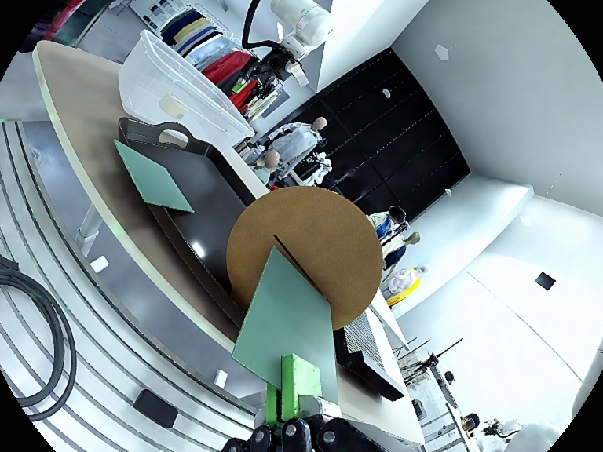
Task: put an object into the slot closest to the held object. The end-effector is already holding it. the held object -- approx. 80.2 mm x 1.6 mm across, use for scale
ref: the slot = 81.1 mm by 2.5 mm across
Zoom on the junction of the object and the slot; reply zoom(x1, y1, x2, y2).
zoom(220, 200, 390, 370)
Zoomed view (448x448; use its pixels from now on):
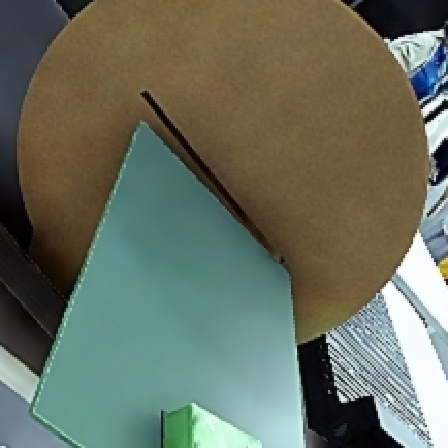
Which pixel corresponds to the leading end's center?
(218, 203)
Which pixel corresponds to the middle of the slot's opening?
(214, 180)
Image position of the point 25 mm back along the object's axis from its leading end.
(215, 245)
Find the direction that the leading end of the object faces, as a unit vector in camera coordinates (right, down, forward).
[0.04, -0.32, 0.95]
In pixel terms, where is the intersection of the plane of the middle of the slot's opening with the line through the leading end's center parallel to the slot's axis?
(221, 195)
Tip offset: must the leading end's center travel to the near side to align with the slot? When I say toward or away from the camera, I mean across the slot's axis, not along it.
yes
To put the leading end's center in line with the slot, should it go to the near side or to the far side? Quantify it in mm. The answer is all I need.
5 mm to the near side
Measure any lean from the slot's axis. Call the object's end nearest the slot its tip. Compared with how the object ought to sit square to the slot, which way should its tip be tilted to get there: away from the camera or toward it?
Away from the camera
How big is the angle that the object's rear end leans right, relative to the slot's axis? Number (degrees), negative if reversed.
7
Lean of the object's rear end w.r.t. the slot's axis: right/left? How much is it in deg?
7° right
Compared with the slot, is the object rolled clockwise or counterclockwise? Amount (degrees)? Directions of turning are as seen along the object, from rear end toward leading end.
1° counterclockwise
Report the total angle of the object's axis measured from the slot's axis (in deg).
11
